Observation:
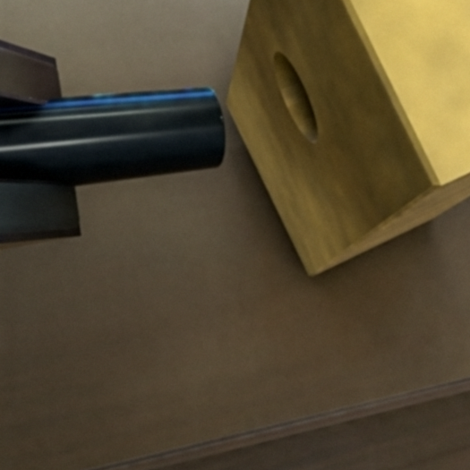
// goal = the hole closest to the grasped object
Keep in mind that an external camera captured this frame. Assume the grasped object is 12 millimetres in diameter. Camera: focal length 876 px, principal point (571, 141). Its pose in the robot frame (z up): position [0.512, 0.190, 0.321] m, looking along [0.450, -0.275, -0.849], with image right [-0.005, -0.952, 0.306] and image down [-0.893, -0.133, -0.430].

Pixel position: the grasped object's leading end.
(212, 127)

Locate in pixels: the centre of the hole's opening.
(295, 97)

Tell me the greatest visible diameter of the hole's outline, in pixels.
99 px

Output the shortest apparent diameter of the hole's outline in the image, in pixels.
24 px

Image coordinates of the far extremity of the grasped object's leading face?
(201, 130)

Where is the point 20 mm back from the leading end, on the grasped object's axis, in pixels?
(56, 143)

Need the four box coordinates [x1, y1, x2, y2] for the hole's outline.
[273, 51, 317, 142]

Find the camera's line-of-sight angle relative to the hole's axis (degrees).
77°

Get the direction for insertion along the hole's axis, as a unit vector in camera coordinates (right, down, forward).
[0.80, -0.38, 0.48]

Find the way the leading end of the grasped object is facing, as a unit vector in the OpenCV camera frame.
[0.78, -0.12, 0.62]

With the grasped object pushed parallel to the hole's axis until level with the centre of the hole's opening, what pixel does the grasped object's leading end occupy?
(298, 95)

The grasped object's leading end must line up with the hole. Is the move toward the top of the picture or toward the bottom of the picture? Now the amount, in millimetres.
0 mm

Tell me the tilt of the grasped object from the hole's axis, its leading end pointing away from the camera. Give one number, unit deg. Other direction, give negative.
8

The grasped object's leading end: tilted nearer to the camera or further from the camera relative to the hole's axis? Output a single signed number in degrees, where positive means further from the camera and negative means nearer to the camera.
8

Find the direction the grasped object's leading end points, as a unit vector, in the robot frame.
[0.38, -0.90, -0.23]

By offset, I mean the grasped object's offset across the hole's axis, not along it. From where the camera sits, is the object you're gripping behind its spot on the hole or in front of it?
In front

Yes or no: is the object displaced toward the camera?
Yes

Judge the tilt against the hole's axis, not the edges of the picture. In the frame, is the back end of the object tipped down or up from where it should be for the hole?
up

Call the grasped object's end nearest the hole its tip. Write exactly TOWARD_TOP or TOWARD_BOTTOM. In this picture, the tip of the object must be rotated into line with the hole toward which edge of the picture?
TOWARD_TOP

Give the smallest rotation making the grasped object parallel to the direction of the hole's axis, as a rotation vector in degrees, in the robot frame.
[-11, -7, 10]

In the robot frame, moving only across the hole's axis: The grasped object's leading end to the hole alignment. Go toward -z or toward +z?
-z

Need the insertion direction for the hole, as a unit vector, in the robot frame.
[0.55, -0.84, 0.00]

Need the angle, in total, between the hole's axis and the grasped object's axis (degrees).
17°
